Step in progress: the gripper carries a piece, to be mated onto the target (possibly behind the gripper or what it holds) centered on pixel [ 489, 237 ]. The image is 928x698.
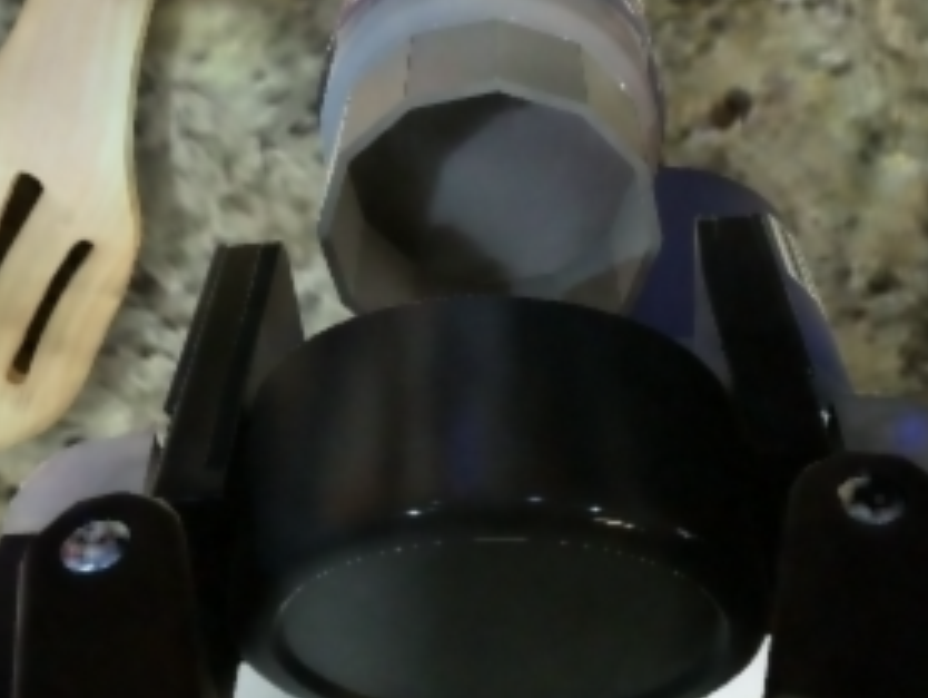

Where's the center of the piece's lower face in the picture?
(491, 431)
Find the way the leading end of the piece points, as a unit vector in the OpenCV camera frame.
[-0.05, -0.73, 0.68]
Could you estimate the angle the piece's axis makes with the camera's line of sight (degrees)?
58
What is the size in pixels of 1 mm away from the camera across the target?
7.4
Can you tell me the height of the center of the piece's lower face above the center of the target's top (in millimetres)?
30.7
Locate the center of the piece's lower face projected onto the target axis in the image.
(490, 412)
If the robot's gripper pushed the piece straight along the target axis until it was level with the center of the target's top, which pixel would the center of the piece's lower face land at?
(490, 254)
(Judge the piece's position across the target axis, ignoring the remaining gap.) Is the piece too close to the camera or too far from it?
Too far
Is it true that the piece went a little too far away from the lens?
Yes
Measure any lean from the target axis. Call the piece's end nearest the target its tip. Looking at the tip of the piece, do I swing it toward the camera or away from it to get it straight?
Away
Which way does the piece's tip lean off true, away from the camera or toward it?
Toward
